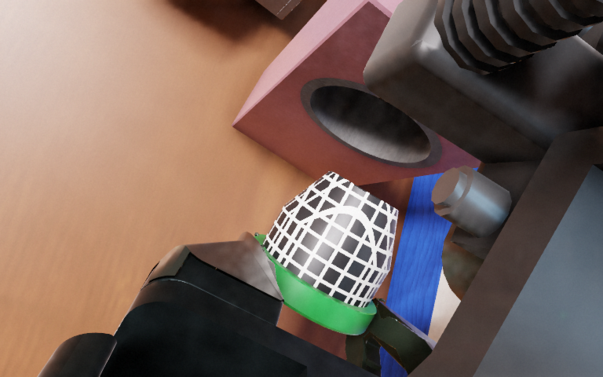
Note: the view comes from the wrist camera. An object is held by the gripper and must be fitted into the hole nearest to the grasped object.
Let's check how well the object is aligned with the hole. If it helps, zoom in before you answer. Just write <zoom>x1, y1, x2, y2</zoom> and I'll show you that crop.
<zoom>190, 47, 520, 377</zoom>
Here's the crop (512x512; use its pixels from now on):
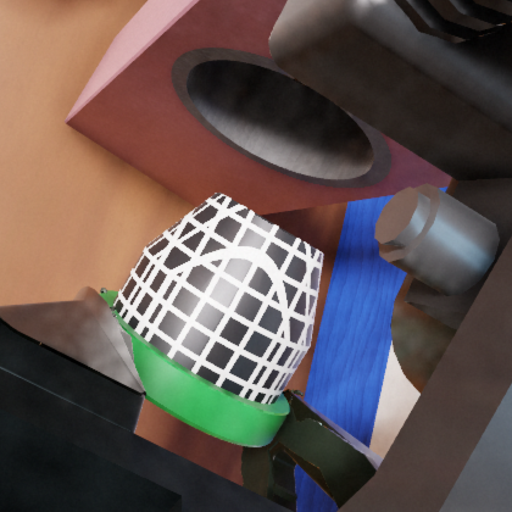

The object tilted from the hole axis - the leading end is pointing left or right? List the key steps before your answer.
Leading end at x=270, y=222
30 mm back along its center line: x=195, y=347
If it were straight, that would be at x=203, y=355
The difference has a component of 9.9 px left
At about 5.07 px/mm, that's 9.9 / 5.07 = 2.0 mm
Its rear end leans asin(2.0 / 30) = 4° that way, so its leading end points right
Answer: Right

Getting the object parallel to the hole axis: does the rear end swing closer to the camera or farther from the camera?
Closer

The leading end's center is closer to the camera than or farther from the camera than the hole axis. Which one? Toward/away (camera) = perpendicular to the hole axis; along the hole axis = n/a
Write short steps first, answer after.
Leading end at x=270, y=222, hole at x=276, y=124
Gap along the axis ≈ 22.1 mm
Pushed straight in, it lands at x=316, y=131
Its miss has a component of 11.1 px closer to the camera
Scale that way ≈ 1.96 px/mm
Offset = 11.1 / 1.96 = 5.7 mm
Answer: Closer
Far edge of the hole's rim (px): x=261, y=158
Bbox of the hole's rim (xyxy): [186, 60, 373, 179]
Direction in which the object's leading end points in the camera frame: [0.51, -0.86, -0.06]
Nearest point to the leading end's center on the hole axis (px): x=231, y=211
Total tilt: 17°
